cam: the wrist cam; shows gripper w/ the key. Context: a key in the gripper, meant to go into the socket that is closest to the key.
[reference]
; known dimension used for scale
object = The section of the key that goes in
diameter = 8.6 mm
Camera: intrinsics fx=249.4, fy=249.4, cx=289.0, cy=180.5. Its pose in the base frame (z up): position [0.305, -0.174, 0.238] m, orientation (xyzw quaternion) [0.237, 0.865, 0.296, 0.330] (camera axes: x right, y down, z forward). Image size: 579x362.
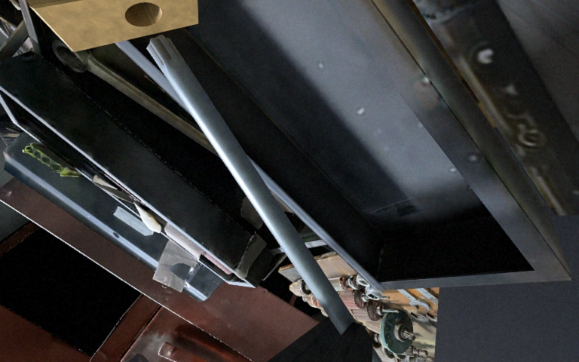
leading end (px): [157, 41]
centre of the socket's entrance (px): [144, 15]
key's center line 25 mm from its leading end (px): [199, 105]
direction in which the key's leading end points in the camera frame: [-0.53, -0.83, -0.16]
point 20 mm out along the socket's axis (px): [171, 72]
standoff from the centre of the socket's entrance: 8 mm
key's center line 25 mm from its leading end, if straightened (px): [189, 109]
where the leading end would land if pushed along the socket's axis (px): [146, 18]
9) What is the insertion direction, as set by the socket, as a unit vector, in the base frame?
[0.00, -0.93, -0.37]
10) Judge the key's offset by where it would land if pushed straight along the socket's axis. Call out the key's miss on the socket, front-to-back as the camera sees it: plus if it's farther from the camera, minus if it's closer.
+2 mm
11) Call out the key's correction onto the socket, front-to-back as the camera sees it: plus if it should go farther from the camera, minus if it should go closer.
-2 mm
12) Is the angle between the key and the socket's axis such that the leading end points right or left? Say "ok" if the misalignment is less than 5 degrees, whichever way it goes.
left
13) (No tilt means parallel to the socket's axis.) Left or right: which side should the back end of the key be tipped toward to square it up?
Left
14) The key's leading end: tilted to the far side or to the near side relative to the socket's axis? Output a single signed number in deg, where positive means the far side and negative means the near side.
-1
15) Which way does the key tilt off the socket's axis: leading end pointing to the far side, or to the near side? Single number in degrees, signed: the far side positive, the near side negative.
-1
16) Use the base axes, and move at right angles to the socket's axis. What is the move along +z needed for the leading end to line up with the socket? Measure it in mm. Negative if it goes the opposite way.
1
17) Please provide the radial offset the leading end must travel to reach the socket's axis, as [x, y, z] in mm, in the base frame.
[-1.5, -0.4, 1.0]
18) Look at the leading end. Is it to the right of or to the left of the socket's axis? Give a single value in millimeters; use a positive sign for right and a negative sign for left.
0
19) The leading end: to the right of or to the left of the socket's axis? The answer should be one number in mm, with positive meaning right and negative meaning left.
0
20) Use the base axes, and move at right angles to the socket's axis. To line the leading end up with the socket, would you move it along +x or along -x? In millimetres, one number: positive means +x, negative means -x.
-2
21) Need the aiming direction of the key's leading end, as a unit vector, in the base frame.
[0.07, -0.97, -0.23]
